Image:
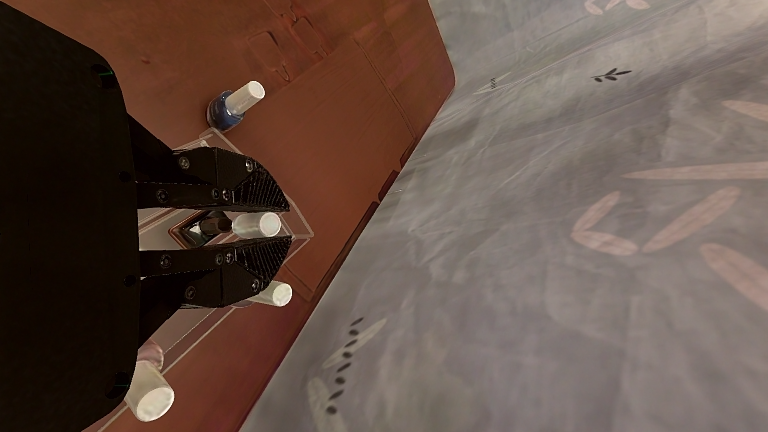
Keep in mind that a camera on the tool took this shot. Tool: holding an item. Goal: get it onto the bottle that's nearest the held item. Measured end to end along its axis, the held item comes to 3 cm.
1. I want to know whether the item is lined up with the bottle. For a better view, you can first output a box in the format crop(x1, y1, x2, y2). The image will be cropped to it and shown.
crop(190, 170, 290, 270)
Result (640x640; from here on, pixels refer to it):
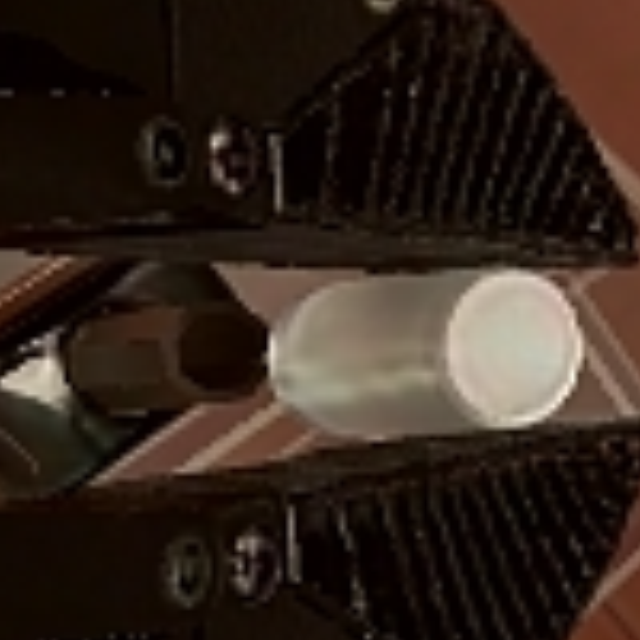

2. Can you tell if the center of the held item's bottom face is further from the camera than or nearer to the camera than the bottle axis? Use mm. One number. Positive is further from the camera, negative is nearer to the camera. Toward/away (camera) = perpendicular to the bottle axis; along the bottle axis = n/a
3.4

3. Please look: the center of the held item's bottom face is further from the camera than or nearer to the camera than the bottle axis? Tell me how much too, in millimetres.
3.4 mm further

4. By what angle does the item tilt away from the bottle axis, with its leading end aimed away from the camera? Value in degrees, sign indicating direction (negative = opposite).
-5.2

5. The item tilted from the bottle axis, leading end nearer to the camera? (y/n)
yes

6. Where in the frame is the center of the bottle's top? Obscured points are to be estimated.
(219, 352)

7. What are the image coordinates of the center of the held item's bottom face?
(344, 359)

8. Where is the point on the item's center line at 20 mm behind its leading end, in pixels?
(454, 351)

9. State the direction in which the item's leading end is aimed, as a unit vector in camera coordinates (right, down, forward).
[-0.83, 0.06, 0.56]

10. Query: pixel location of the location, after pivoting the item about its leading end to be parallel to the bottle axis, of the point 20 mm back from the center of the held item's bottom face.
(437, 351)

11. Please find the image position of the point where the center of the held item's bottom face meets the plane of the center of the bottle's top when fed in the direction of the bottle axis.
(253, 367)
